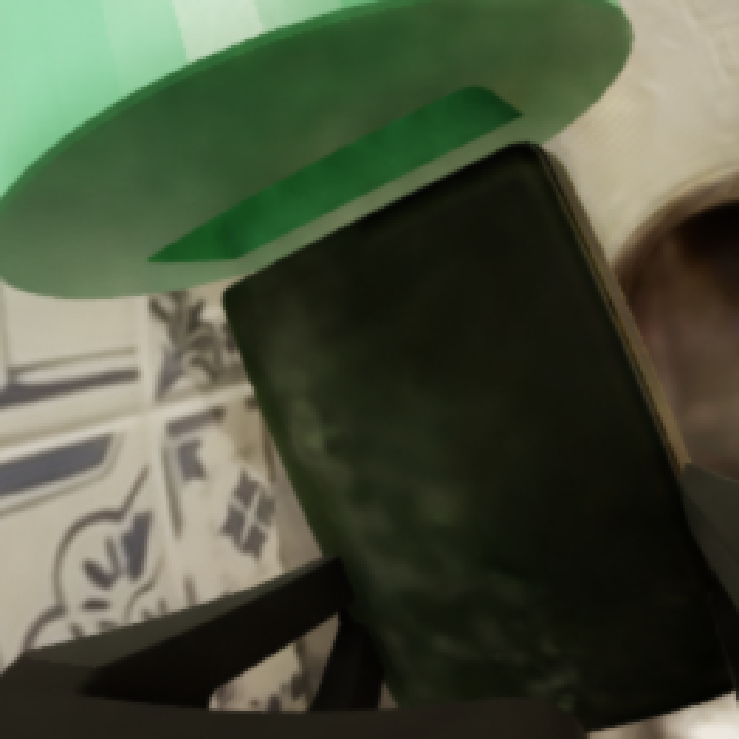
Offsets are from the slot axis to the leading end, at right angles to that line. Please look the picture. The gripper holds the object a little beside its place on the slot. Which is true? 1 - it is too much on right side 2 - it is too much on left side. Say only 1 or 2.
1
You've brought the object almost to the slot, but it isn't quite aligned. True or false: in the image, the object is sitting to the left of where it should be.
False
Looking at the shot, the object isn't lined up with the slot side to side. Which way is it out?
Right
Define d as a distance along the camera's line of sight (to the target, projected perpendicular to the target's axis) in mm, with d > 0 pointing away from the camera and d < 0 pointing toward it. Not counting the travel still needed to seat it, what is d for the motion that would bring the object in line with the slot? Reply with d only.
-3
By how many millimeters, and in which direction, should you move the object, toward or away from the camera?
3 mm toward the camera
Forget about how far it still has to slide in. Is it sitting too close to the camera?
No
